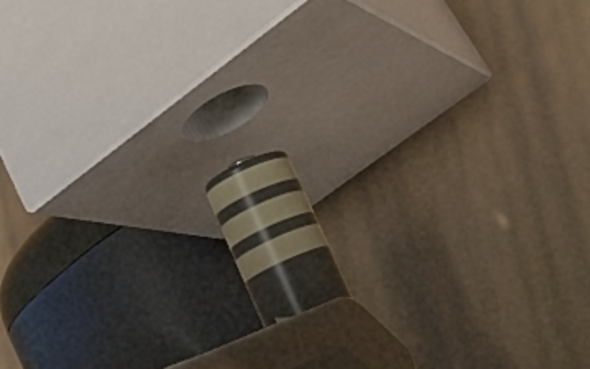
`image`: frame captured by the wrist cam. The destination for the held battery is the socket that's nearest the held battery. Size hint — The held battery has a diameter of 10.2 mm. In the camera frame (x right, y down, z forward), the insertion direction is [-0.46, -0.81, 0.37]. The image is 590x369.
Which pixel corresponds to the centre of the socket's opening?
(225, 113)

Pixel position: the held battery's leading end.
(241, 161)

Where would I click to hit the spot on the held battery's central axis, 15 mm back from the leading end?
(295, 283)

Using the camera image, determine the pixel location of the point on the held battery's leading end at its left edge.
(199, 179)

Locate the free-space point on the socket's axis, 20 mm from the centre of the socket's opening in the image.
(304, 257)

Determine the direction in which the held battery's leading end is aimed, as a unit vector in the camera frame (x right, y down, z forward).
[-0.40, -0.89, 0.22]

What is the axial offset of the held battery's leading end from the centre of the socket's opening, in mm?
7.4 mm

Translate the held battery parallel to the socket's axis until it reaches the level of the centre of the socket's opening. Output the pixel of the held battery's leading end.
(212, 108)

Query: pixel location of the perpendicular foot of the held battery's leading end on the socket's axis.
(253, 165)

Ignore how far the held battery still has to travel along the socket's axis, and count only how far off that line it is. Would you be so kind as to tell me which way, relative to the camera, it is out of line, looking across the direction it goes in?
Toward the camera

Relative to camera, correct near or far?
Far

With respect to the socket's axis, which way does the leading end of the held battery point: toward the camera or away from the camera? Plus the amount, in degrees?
toward, 9.4°

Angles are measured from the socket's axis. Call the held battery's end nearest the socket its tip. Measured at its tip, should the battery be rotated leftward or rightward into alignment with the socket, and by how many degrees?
Leftward, 4.7°

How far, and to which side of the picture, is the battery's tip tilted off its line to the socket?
4.7° to the right
